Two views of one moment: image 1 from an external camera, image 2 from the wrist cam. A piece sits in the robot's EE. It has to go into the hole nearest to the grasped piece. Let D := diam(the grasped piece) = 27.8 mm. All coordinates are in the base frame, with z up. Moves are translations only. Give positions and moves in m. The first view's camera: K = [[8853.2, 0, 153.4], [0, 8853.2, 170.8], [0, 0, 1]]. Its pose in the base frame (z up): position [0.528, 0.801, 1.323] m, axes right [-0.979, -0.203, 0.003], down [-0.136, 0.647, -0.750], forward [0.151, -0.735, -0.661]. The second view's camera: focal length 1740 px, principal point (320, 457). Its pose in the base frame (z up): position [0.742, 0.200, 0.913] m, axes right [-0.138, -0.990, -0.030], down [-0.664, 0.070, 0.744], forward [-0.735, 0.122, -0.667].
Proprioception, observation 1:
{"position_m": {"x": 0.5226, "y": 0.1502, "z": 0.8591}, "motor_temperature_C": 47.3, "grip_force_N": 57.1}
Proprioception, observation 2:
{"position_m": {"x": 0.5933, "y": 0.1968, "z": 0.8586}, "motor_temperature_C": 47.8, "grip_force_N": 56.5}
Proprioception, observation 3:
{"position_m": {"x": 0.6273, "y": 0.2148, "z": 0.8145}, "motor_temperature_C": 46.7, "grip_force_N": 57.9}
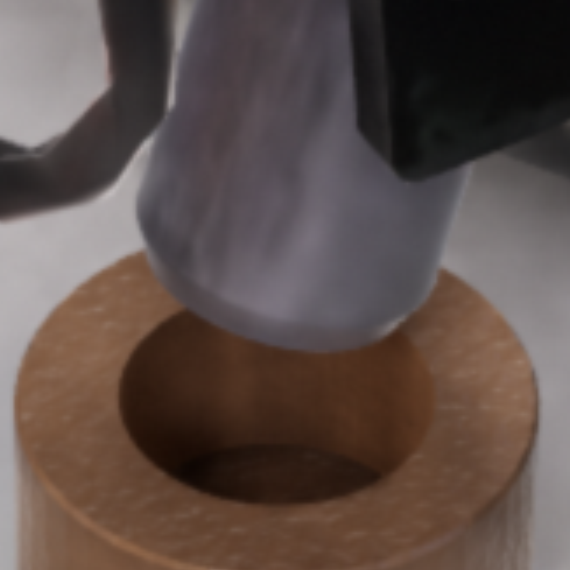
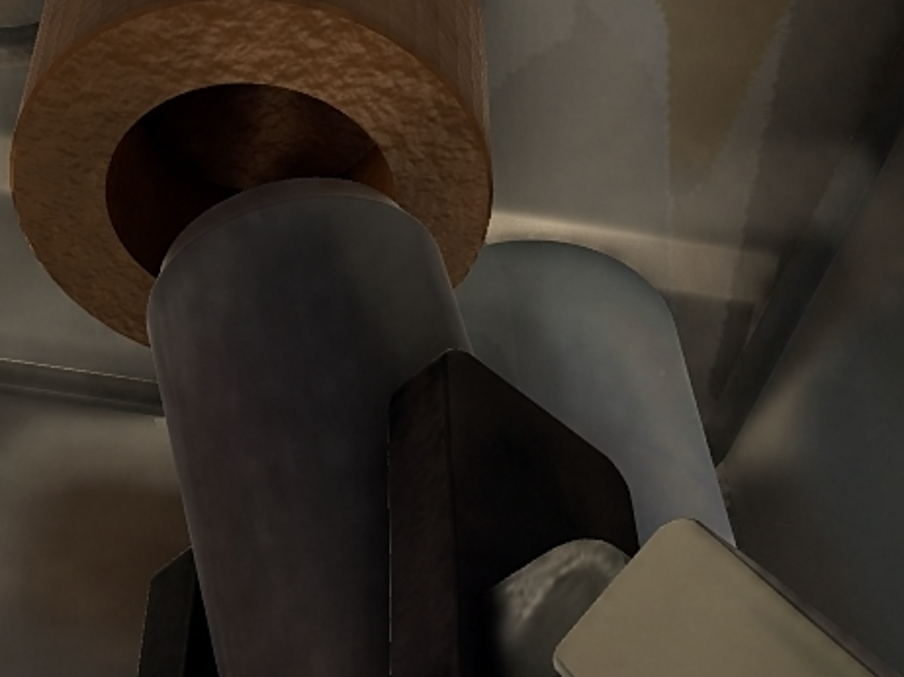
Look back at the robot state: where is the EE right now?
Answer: {"x": 0.6273, "y": 0.2148, "z": 0.8145}
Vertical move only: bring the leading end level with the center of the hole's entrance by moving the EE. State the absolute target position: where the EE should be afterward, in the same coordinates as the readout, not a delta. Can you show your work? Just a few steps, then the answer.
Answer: Now at {"x": 0.6273, "y": 0.2148, "z": 0.8145}
Move by {"x": 0.0000, "y": 0.0000, "z": -0.0106}
x: 0.6273 + 0.0000 = 0.6273
y: 0.2148 + 0.0000 = 0.2148
z: 0.8145 - 0.0106 = 0.8039
Answer: {"x": 0.6273, "y": 0.2148, "z": 0.8039}
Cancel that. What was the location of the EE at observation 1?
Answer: {"x": 0.5226, "y": 0.1502, "z": 0.8591}
